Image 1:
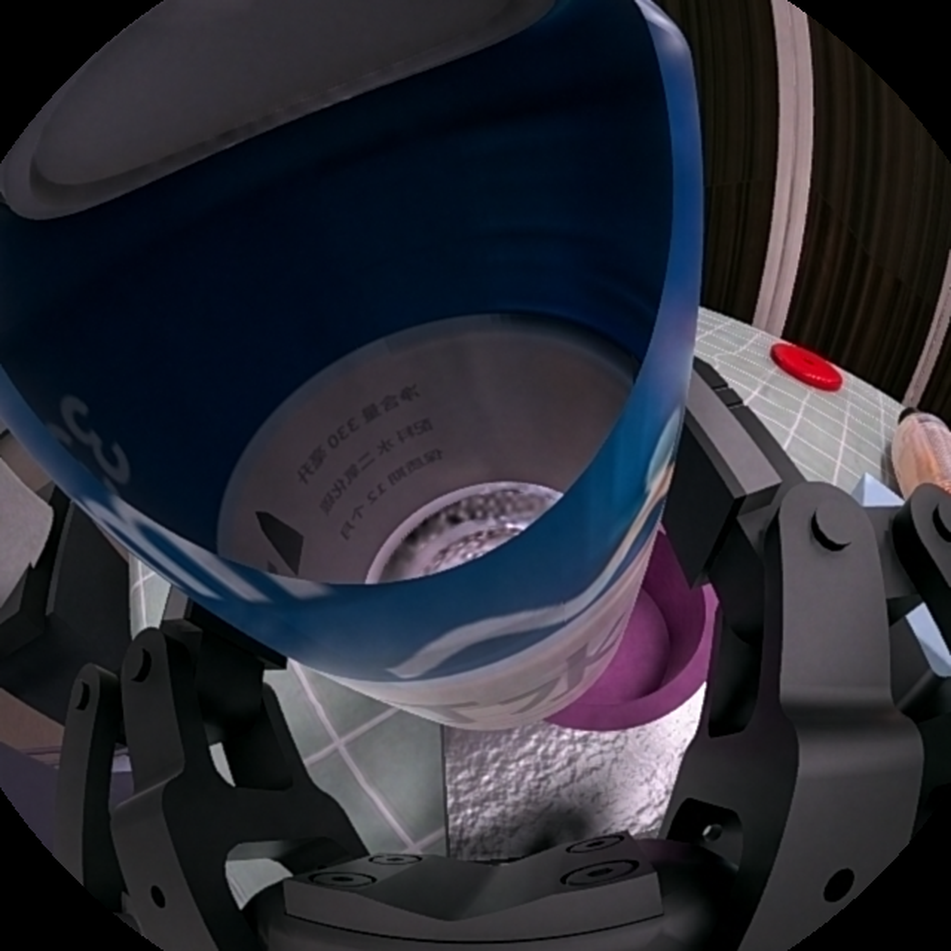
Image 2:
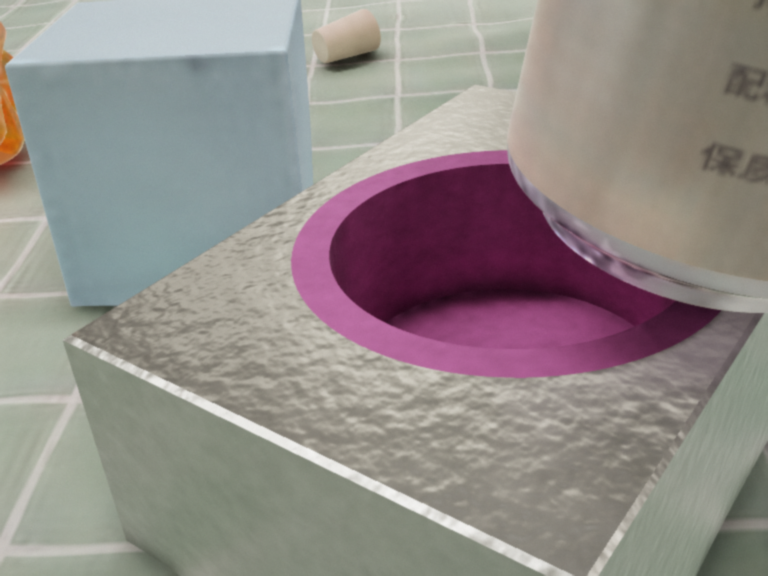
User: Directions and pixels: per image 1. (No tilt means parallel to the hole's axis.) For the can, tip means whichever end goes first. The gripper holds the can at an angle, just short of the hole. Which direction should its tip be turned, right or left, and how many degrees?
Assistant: Left, 7 degrees

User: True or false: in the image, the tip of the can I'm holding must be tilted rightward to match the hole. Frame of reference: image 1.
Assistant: False

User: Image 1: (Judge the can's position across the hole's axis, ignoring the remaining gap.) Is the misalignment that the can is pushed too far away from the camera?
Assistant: No

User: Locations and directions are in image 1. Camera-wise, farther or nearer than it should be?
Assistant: Nearer

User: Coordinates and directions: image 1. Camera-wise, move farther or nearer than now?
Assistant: Farther

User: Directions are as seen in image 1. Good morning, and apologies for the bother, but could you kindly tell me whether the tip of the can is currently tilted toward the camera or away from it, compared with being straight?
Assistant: Away

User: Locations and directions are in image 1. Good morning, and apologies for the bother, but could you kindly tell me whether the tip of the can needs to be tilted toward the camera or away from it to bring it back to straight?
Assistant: Toward

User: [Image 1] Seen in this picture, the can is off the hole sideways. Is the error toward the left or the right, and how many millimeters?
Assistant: Toward the left, 26.8 mm
